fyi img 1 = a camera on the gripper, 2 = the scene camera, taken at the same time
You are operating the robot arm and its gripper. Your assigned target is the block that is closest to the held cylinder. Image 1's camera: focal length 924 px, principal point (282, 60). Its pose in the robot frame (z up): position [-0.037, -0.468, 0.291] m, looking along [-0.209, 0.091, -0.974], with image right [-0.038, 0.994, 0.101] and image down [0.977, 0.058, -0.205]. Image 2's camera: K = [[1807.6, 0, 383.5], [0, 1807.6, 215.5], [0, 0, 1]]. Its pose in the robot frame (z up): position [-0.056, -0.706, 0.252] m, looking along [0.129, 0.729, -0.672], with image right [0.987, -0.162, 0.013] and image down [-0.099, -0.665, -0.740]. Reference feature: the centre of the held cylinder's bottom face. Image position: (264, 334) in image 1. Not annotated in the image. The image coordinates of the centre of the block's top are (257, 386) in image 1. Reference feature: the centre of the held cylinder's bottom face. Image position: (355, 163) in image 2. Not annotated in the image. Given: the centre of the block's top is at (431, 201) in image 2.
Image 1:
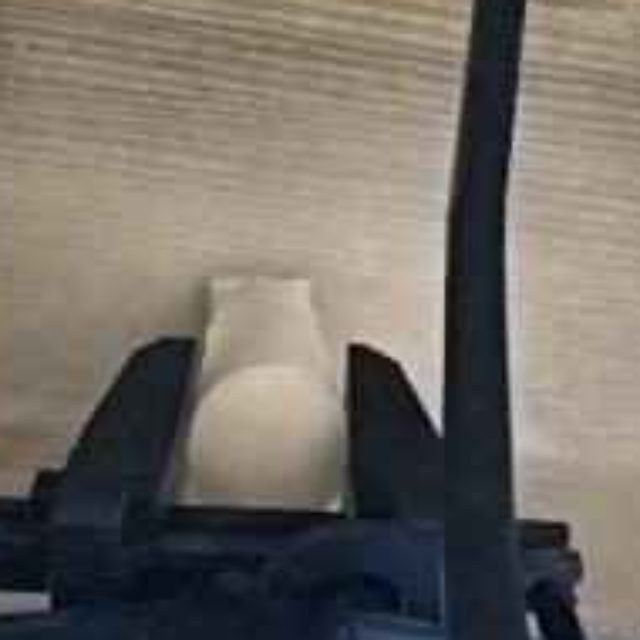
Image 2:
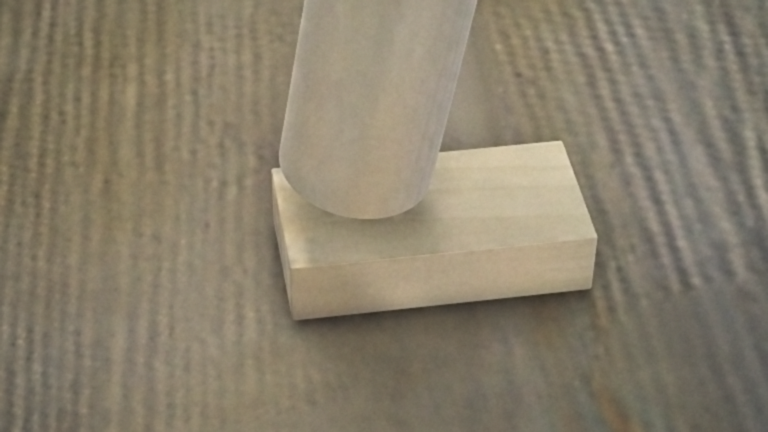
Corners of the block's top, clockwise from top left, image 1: (210, 275), (312, 279), (305, 500), (198, 499)
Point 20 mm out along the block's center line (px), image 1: (262, 396)
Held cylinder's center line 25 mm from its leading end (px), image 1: (264, 357)
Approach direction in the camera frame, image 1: [-0.10, 0.20, 0.97]
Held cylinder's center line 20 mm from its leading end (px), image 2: (372, 85)
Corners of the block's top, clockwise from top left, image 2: (270, 167), (562, 139), (599, 237), (288, 269)
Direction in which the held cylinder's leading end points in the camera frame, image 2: [-0.16, 0.70, 0.70]
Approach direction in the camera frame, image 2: [-0.01, 0.74, 0.67]
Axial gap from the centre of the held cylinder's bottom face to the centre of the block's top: 11 mm
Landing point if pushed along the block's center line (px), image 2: (355, 207)
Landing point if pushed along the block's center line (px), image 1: (260, 331)

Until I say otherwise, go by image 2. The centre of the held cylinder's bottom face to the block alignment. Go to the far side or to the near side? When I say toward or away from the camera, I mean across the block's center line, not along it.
Far side

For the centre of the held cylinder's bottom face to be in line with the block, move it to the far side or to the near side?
Far side

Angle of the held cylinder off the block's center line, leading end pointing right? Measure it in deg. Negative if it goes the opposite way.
-9

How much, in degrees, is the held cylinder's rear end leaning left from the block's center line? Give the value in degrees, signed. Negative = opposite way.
-9

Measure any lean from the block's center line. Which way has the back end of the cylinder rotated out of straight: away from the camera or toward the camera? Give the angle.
Toward the camera, 2°

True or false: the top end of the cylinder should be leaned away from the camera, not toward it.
True
